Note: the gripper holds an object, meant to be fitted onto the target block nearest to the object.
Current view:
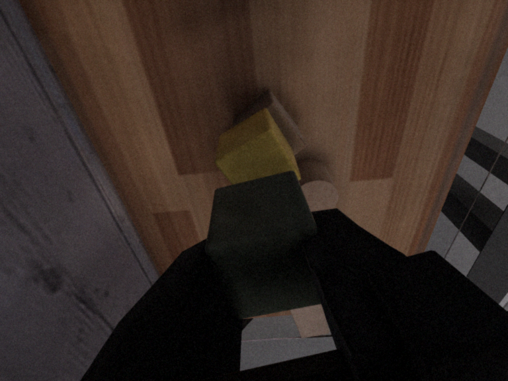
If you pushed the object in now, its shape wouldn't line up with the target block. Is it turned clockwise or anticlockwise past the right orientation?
It's turned clockwise past it.
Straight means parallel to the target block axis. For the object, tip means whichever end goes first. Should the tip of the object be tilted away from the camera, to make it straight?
No
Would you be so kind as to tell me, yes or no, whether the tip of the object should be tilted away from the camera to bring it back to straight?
No
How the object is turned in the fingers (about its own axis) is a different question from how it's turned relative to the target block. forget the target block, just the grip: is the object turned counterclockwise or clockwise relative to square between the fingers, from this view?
clockwise
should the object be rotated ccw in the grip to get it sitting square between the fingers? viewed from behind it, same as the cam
yes
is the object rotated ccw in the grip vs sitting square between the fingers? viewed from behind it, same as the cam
no
